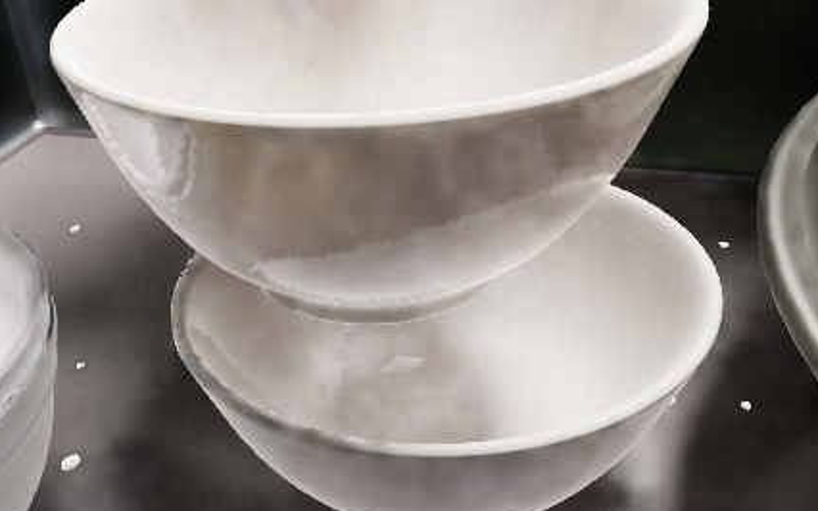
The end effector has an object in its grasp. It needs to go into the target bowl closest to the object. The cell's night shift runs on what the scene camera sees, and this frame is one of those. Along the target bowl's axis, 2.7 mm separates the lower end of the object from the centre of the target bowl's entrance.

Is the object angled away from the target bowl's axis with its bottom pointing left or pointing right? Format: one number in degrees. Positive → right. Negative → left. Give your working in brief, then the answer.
Bottom at x=375, y=258
50 mm back along its center line: x=368, y=18
If it were straight, that would be at x=361, y=19
The difference has a component of 7.4 px right
At about 5.51 px/mm, that's 7.4 / 5.51 = 1.3 mm
Its top leans asin(1.3 / 50) = 1° that way, so its bottom points left
Final answer: -1

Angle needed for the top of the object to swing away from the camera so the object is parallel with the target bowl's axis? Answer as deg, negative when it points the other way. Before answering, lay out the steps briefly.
If it were straight, the object would be seen about 60° from end-on
It's seen about 60° from end-on
Its top leans 60 - 60 = 0°
Final answer: 0

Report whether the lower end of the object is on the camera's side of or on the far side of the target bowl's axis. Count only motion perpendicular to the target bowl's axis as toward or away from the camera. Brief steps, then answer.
Bottom at x=375, y=258, target bowl at x=433, y=272
Gap along the axis ≈ 2.7 mm
Pushed straight in, it lands at x=376, y=269
Its miss has a component of 5.9 px away from the camera
Scale that way ≈ 2.4 px/mm
Offset = 5.9 / 2.4 = 2.5 mm
Final answer: Far side

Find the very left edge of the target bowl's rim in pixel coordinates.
x=185, y=285

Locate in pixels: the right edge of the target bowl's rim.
x=700, y=258

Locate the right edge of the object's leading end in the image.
x=502, y=254

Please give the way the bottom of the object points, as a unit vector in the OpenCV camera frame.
[0.07, 0.79, 0.61]
